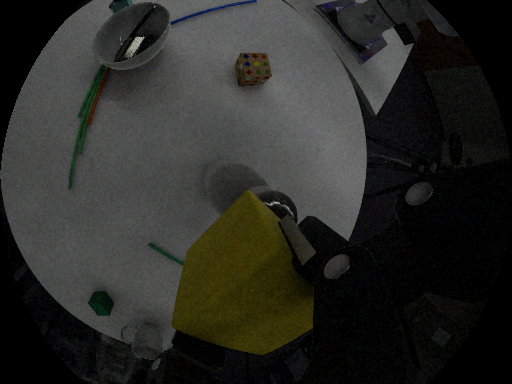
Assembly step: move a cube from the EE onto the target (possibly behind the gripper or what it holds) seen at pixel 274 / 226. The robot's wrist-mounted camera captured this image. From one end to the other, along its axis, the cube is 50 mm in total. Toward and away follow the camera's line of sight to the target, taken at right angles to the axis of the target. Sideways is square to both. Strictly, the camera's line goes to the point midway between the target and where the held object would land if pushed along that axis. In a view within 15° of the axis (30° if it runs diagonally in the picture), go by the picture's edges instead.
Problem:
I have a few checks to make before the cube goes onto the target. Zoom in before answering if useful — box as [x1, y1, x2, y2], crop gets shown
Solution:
[130, 160, 330, 360]
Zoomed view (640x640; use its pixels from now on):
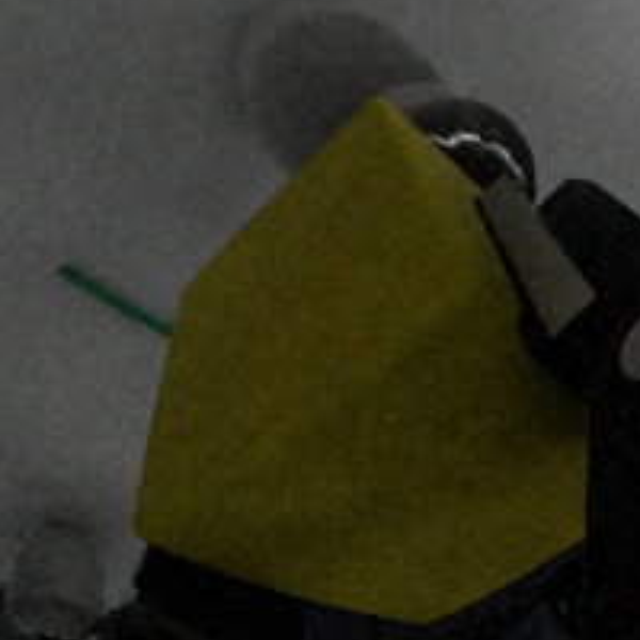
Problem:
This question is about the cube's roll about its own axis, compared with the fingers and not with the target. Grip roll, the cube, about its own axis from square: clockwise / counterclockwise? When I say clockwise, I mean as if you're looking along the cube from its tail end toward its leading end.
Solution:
counterclockwise
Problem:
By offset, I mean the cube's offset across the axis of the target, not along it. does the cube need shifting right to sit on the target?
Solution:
yes
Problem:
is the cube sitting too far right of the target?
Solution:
no
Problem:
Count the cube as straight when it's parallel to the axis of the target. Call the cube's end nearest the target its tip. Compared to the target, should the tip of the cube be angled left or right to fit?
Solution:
Left.
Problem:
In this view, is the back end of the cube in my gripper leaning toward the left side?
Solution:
Yes
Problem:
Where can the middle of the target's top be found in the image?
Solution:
(462, 212)
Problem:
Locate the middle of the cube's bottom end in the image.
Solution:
(375, 279)
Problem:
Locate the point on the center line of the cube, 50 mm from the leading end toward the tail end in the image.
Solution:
(442, 523)
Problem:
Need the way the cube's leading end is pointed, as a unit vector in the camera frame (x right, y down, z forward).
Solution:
[-0.18, -0.29, 0.94]
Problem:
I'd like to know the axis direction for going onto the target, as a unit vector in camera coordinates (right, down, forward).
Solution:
[-0.32, -0.20, 0.93]
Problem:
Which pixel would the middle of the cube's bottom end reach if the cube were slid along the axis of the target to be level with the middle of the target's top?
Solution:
(361, 254)
